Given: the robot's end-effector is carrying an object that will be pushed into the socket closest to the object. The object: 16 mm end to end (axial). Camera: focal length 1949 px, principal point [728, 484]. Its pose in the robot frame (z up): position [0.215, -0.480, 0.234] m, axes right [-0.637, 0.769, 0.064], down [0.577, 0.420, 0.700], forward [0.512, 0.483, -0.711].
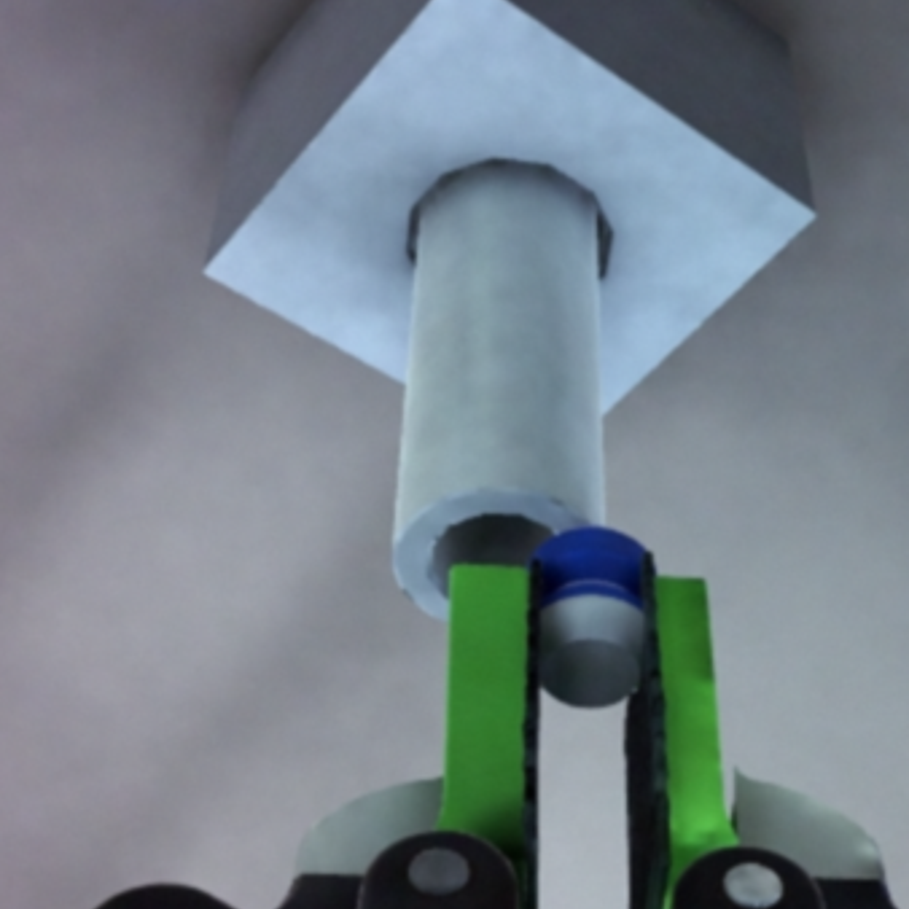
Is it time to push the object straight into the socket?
No. Swing the object's rear end 4 deg further from the camera, pivoting on its leading end. Move the object 9.4 mm to the left and 5.4 mm further from the camera. Then slide it straight in.

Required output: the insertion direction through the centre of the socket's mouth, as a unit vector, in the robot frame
[0.00, 0.00, -1.00]

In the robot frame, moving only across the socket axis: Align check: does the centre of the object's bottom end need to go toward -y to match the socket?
Yes

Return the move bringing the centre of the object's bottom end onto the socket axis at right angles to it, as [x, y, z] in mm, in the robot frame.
[9.9, -4.4, 0.0]

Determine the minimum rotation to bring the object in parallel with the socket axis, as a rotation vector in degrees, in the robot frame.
[-4, 3, 0]

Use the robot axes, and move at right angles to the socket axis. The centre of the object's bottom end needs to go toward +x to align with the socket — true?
Yes

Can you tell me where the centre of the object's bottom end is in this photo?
[591, 560]

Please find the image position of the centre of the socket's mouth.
[499, 564]

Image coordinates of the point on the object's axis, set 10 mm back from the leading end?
[590, 629]

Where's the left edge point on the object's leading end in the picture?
[533, 559]

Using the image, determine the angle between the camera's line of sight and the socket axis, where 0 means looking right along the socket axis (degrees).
47 deg

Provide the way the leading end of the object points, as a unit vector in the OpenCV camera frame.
[-0.05, -0.64, 0.76]

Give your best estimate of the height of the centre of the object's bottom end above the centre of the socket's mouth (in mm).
4.5 mm

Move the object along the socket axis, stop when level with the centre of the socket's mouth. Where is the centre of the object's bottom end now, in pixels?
[591, 528]

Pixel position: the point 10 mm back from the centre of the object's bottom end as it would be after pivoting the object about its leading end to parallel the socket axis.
[593, 635]
